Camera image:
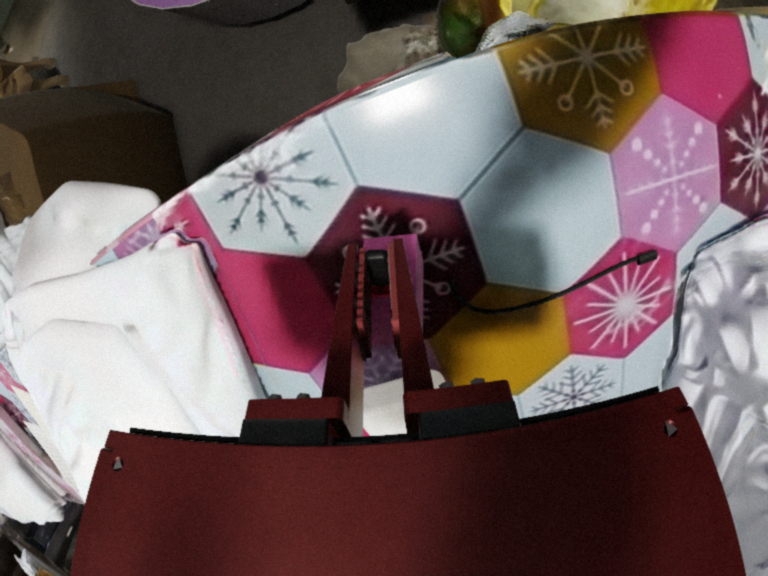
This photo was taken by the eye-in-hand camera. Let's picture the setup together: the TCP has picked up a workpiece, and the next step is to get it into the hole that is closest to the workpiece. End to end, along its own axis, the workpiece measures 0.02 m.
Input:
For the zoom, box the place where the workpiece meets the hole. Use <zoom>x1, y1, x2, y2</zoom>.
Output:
<zoom>340, 230, 440, 330</zoom>
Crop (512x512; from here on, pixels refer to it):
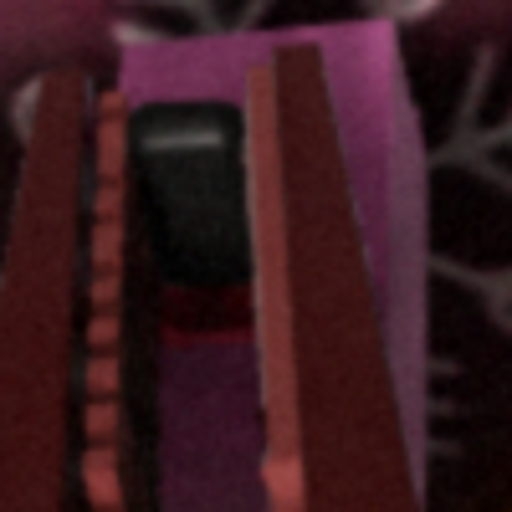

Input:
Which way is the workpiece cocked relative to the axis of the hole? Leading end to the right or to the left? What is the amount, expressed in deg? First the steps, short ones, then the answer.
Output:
Leading end at [212, 271]
10 mm back along its center line: [198, 193]
If it were straight, that would be at [185, 202]
The difference has a component of 14.8 px to the right
At about 12.15 px/mm, that's 14.8 / 12.15 = 1.2 mm
Its tail end leans asin(1.2 / 10) = 7° that way, so its leading end points to the left
Final answer: 7° left

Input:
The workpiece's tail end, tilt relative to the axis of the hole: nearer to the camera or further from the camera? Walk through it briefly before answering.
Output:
If it were straight, the workpiece would be seen about 38° from end-on
It's seen about 41° from end-on
Its tail end leans 41 - 38 = 3° further from the camera, so its leading end points nearer to the camera
Final answer: Further
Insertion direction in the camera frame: [0.22, 0.56, 0.80]
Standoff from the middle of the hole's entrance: 2.2 mm
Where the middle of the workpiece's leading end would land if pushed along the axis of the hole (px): [218, 285]
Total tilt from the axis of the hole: 8°
